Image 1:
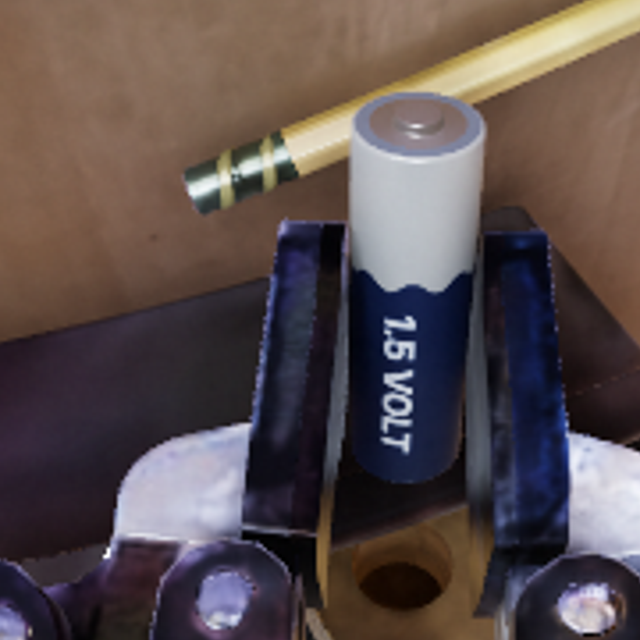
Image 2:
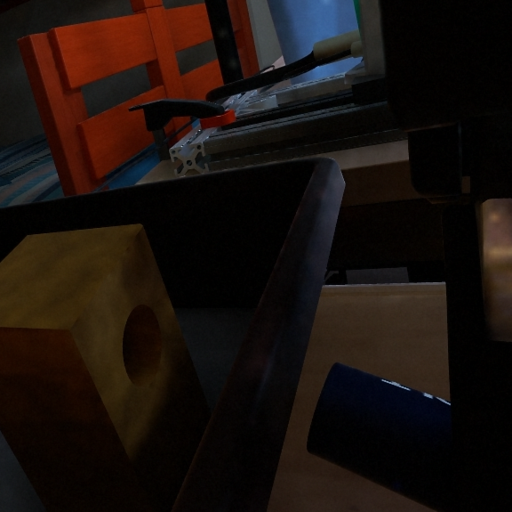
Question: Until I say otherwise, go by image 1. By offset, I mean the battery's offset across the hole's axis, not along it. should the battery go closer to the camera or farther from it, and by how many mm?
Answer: closer to the camera, 7.6 mm
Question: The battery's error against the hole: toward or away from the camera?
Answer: Away
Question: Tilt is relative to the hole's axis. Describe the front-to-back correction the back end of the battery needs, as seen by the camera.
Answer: Leaning toward the camera
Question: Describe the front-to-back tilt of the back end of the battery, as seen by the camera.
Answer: Leaning away from the camera
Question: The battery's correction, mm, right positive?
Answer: 0.9 mm
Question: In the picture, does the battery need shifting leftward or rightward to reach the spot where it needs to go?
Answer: It needs shifting rightward.
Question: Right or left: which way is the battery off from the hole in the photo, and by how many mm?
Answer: Left, 0.9 mm
